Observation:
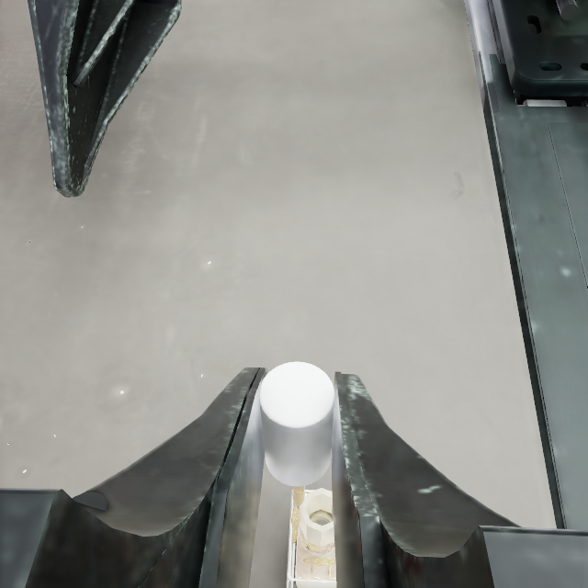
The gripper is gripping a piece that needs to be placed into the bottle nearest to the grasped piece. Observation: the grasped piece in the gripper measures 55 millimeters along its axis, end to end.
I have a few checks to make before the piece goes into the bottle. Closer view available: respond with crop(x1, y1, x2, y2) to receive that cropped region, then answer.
crop(230, 430, 370, 570)
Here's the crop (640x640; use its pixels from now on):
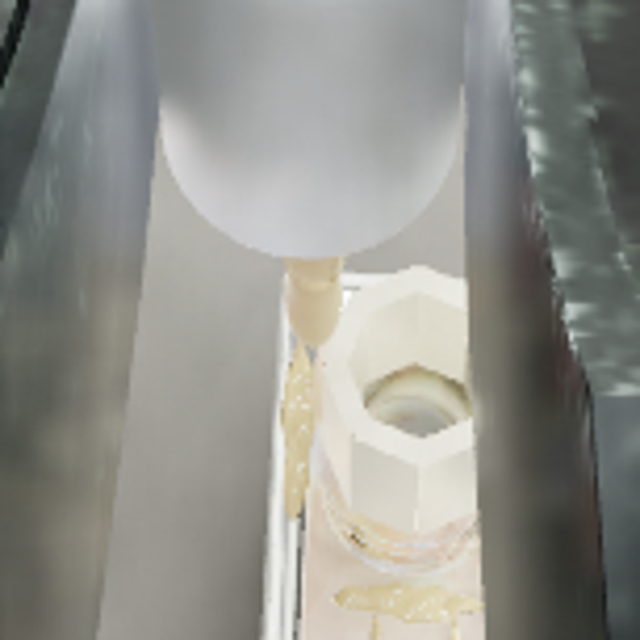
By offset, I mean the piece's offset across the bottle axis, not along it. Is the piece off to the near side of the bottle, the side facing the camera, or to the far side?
far
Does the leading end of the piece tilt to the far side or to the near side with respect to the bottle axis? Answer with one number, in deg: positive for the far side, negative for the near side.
-6
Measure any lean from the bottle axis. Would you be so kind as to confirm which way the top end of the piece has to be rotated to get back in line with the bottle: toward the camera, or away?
Toward
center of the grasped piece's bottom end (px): (314, 325)
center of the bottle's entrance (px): (419, 364)
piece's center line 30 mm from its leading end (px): (309, 89)
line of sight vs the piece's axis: 22 degrees
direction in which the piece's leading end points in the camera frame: [0.01, 0.63, 0.78]
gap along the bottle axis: 0.13 cm
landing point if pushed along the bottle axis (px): (315, 332)
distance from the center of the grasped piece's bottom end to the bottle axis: 0.62 cm
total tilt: 6 degrees
